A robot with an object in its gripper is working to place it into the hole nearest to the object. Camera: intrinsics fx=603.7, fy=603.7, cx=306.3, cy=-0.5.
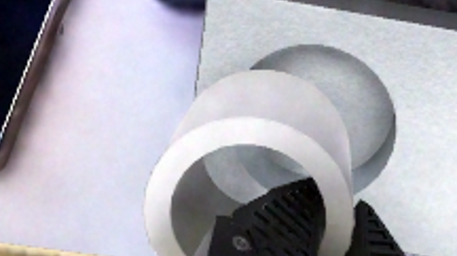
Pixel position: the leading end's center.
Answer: (263, 150)
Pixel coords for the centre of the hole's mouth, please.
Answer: (311, 126)
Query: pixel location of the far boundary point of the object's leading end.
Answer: (240, 224)
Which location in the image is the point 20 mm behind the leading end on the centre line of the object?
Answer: (257, 176)
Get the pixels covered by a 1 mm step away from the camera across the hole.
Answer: 2.3
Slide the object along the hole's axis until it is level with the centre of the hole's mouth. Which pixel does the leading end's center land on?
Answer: (271, 130)
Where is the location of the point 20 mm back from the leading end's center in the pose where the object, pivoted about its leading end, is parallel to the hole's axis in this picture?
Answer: (254, 175)
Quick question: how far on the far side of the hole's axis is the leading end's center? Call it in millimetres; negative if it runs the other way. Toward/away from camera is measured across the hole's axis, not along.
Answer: 7.3
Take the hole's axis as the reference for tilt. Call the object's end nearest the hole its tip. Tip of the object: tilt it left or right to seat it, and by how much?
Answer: Right by 4°
